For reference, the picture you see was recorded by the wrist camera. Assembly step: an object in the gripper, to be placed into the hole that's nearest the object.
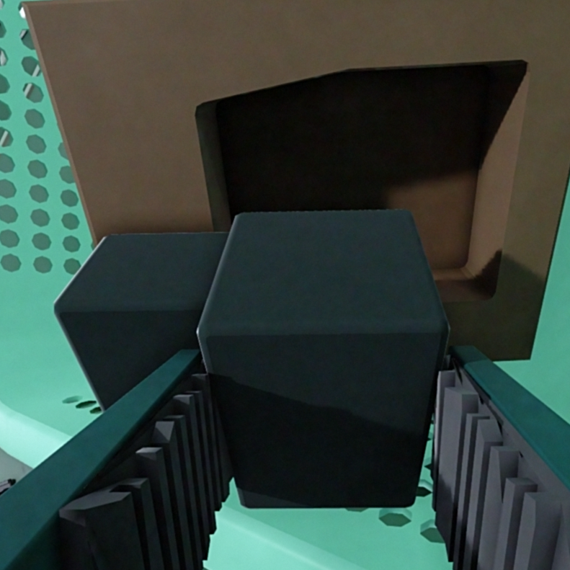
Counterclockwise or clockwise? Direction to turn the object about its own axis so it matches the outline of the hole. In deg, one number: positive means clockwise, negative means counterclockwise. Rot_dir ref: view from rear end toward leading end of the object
-1
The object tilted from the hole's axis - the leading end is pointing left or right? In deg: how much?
1° right
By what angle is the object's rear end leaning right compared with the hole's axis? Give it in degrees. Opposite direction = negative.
-1
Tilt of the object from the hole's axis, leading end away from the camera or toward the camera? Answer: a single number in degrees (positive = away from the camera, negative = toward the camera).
-11
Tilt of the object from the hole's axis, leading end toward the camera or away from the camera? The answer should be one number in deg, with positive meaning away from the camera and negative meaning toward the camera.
-11
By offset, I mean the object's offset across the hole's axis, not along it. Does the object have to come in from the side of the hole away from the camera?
Yes
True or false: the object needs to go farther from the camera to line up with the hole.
False
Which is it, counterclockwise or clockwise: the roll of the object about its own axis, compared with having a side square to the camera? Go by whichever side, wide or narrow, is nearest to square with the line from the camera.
counterclockwise
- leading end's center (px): (265, 307)
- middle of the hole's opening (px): (360, 202)
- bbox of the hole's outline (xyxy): [196, 59, 524, 306]
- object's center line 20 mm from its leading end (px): (256, 365)
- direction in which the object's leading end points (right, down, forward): [0.01, -0.67, 0.75]
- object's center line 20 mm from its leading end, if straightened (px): (257, 350)
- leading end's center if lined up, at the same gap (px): (362, 207)
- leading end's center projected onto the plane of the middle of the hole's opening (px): (267, 298)
